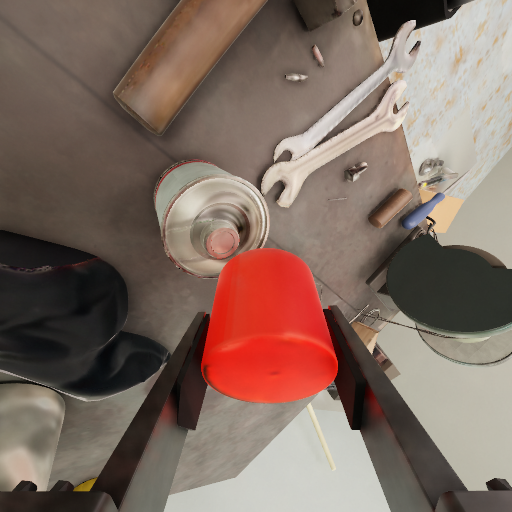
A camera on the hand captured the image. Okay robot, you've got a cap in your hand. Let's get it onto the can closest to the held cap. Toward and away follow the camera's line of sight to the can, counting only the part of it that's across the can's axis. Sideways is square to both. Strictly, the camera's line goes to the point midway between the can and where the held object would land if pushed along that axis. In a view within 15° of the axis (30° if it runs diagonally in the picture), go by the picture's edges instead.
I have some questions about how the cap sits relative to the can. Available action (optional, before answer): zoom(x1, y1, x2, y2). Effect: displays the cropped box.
zoom(120, 150, 380, 410)
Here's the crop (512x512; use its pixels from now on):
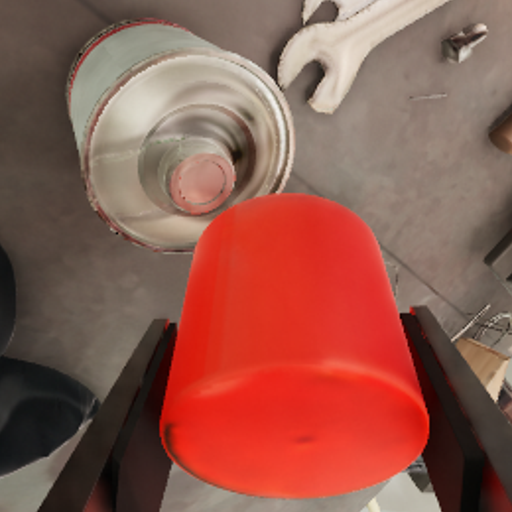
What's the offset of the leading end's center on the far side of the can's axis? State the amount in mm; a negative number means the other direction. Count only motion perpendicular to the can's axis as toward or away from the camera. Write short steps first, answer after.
Leading end at (286, 270), can at (202, 183)
Gap along the axis ≈ 23.4 mm
Pushed straight on, it lands at (255, 231)
Its miss has a component of 69.7 px away from the camera
Scale that way ≈ 2.51 px/mm
Offset = 69.7 / 2.51 = 27.8 mm
Answer: +27.8
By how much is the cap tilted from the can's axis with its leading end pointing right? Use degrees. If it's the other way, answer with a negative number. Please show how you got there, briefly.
Leading end at (286, 270)
50 mm back along its center line: (293, 439)
If it were straight, that would be at (394, 407)
The difference has a component of 100.1 px left
At about 4.83 px/mm, that's 100.1 / 4.83 = 20.7 mm
Its tail end leans asin(20.7 / 50) = 24° that way, so its leading end points right
Answer: +24
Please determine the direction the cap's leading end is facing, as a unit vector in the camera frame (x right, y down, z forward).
[0.01, -0.58, 0.81]
